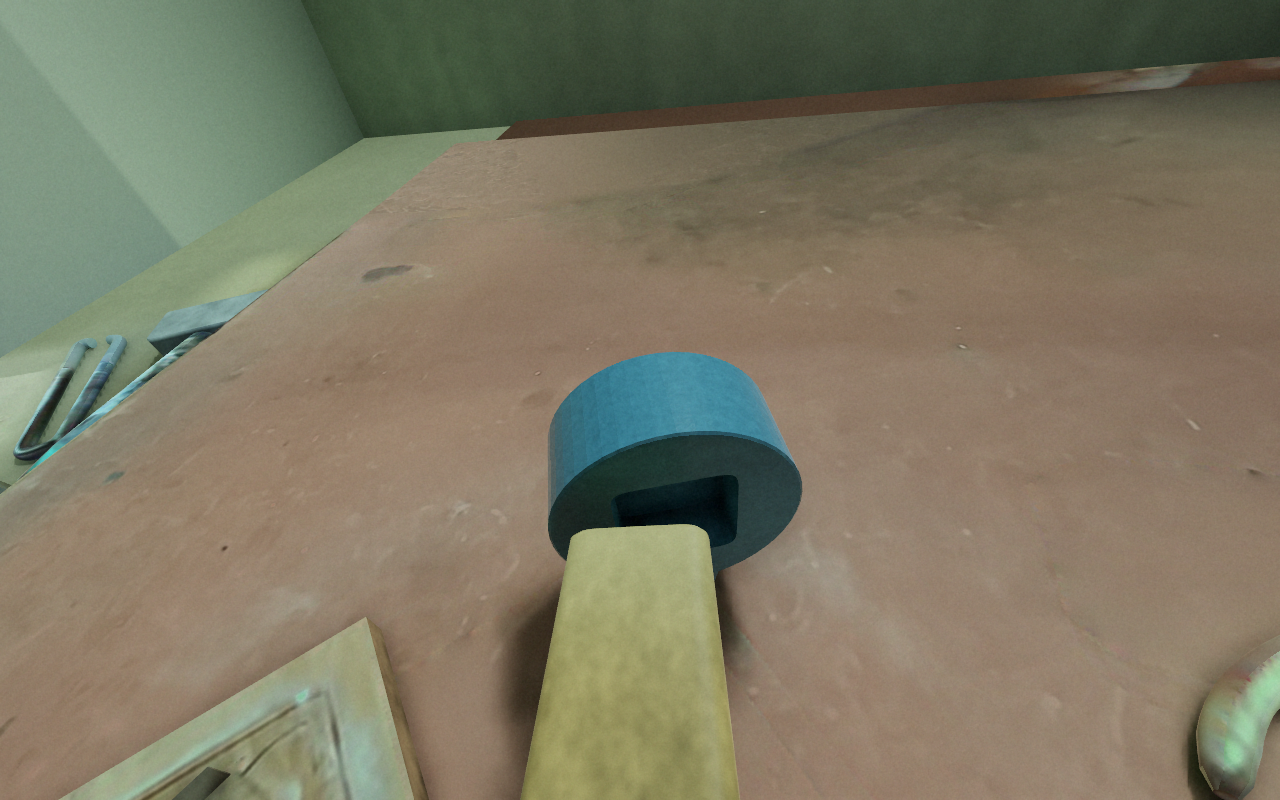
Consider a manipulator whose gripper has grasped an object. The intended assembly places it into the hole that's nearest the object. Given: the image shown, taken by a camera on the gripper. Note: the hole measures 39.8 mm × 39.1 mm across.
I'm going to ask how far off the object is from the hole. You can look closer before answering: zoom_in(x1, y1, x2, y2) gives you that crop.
zoom_in(370, 360, 780, 770)
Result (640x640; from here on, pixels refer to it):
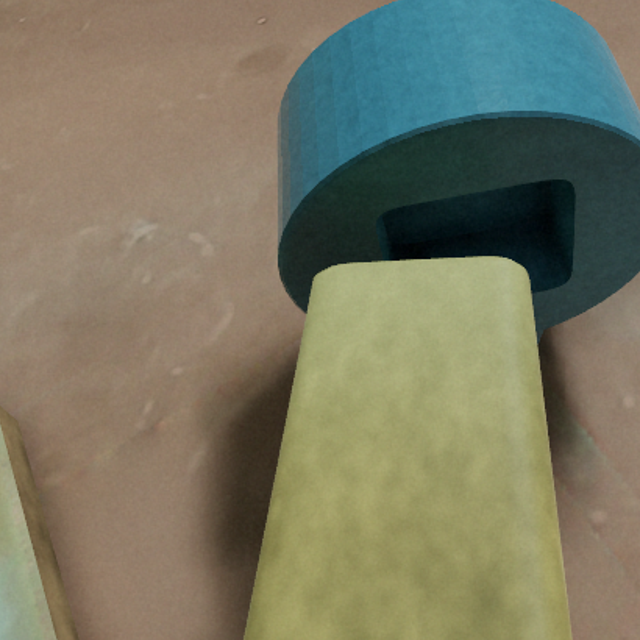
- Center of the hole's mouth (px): x=480, y=252
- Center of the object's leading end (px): x=429, y=314
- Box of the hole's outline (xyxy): [369, 173, 576, 318]
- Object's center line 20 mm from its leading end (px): x=426, y=424
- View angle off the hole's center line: 58°
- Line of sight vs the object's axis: 58°
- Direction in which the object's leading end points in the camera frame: [0.03, -0.65, 0.76]
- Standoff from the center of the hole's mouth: 15.6 mm
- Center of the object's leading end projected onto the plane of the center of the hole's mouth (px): x=418, y=242
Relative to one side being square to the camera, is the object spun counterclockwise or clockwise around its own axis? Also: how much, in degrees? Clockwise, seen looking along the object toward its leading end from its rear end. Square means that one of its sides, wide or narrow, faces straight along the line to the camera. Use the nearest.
8° counterclockwise
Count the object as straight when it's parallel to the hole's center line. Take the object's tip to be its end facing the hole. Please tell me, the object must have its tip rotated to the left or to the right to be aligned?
To the left.
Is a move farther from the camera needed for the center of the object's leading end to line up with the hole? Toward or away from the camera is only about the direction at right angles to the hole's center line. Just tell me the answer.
Yes
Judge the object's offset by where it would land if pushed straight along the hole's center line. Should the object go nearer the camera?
No
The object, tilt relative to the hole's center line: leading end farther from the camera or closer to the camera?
Farther
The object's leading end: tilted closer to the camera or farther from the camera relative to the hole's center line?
Farther
